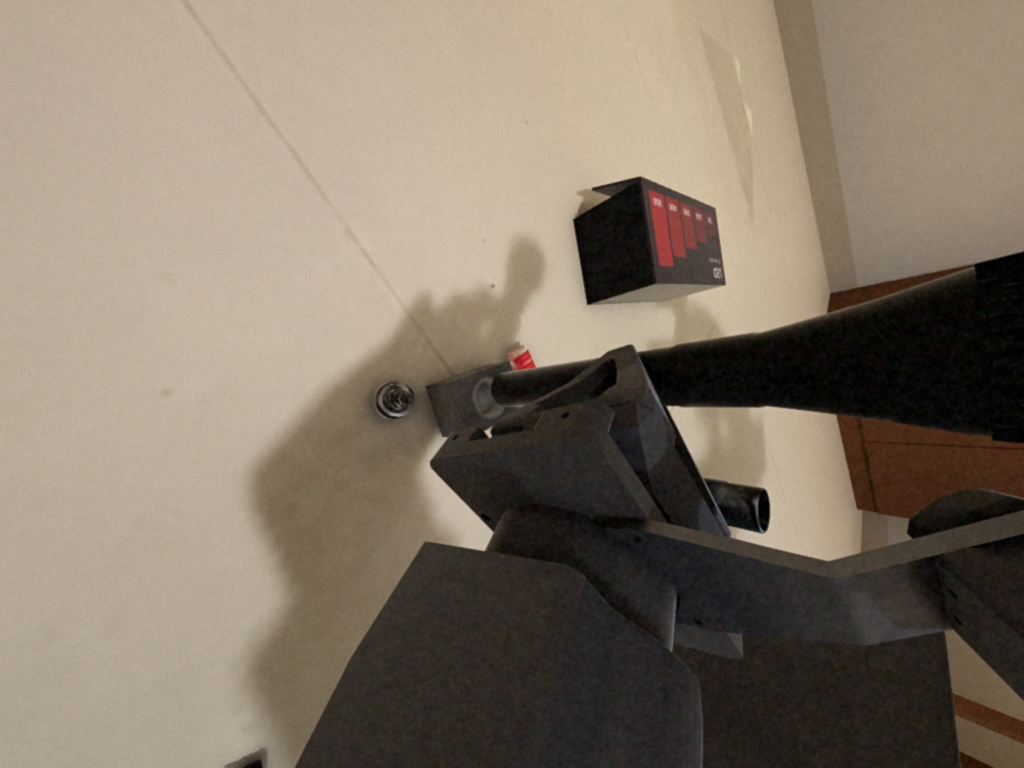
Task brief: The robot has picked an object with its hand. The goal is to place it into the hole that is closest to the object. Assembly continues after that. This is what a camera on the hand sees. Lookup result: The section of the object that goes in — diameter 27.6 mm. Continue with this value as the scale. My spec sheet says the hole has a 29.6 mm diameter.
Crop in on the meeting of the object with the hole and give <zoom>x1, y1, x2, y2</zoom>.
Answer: <zoom>450, 340, 620, 510</zoom>
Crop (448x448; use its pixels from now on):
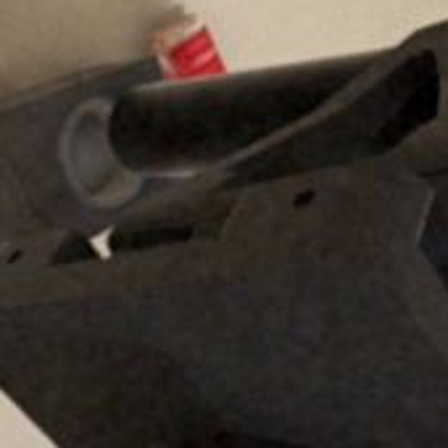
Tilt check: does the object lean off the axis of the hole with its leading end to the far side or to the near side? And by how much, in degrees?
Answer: Far side, 3.8°
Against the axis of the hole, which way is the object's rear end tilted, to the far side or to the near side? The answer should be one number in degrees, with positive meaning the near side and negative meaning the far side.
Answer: 3.8
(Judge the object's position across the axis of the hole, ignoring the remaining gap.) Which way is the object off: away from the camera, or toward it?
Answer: away
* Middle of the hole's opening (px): (106, 152)
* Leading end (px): (145, 130)
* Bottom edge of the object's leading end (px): (148, 175)
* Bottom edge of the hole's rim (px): (109, 202)
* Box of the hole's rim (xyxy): [64, 103, 144, 202]
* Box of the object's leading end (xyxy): [107, 85, 181, 175]
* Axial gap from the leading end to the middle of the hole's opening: 0.4 cm
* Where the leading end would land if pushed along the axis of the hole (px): (137, 131)
